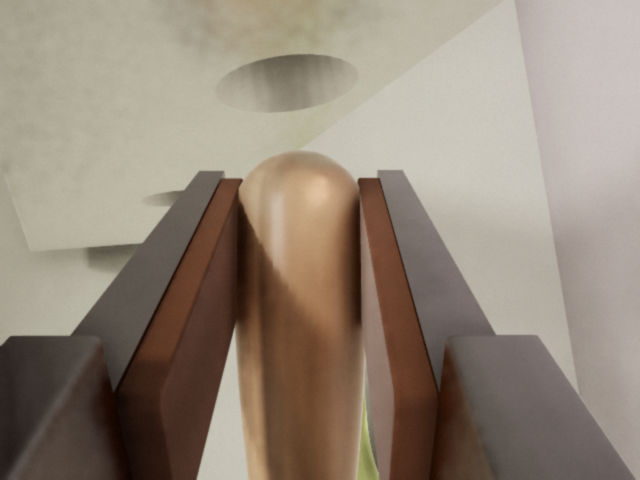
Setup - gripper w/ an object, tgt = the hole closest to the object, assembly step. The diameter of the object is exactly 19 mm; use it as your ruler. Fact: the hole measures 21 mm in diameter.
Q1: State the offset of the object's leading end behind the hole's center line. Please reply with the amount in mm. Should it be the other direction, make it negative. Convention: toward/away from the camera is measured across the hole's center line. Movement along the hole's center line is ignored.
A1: +0.3
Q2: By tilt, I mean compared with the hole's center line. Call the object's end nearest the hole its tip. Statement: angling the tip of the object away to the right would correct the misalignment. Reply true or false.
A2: false
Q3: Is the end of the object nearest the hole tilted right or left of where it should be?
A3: right
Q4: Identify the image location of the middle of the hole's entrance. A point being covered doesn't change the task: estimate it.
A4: (287, 87)
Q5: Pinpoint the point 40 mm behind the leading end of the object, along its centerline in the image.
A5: (299, 434)
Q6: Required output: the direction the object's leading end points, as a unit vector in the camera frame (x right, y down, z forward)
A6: [0.00, -1.00, 0.08]
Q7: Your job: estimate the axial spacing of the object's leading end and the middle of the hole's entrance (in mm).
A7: 9.9 mm
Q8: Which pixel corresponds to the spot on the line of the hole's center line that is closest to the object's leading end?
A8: (296, 152)
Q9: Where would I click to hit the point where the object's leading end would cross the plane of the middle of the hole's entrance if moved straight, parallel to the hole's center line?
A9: (291, 87)
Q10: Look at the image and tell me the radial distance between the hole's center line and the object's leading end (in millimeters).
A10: 0.6 mm
